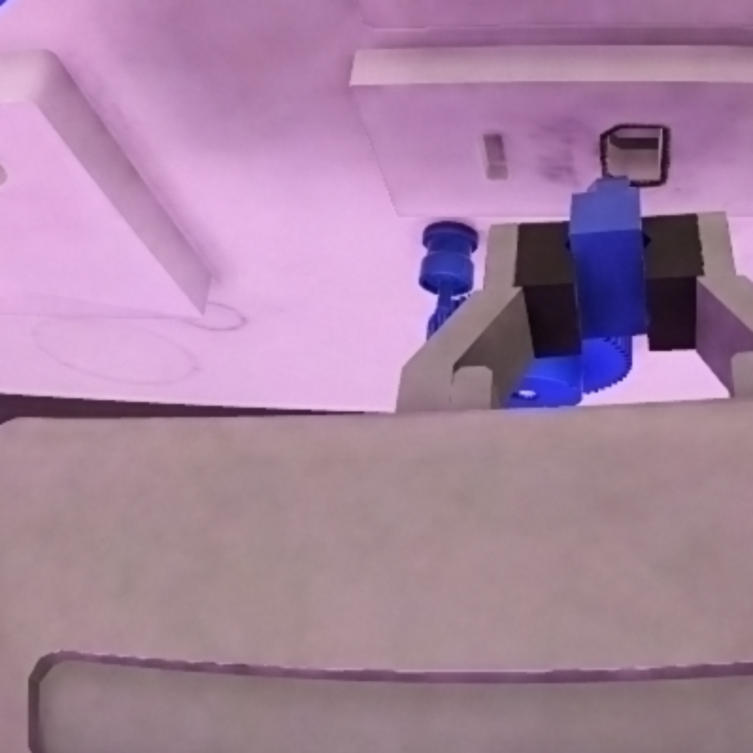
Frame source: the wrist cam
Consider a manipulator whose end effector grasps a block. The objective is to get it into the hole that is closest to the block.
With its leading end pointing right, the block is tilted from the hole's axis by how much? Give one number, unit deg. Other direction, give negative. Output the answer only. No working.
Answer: -1
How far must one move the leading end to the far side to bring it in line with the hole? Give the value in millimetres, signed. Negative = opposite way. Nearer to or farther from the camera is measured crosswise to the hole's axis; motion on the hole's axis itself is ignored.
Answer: 7.0
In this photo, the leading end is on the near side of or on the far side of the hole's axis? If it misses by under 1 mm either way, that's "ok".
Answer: near side
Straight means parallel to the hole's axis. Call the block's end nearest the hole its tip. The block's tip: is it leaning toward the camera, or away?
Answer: away
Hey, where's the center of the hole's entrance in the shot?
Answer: (634, 156)
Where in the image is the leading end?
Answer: (611, 215)
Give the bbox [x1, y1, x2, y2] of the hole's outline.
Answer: [608, 128, 662, 183]
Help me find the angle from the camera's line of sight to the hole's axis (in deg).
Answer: 56
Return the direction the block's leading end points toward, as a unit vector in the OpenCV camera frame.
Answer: [0.05, -0.51, 0.86]
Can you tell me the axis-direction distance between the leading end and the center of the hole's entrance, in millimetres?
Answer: 18.1
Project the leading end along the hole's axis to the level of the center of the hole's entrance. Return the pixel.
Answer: (611, 137)
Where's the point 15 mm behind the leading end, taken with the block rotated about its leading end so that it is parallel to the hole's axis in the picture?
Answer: (610, 286)
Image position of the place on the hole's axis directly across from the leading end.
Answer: (635, 234)
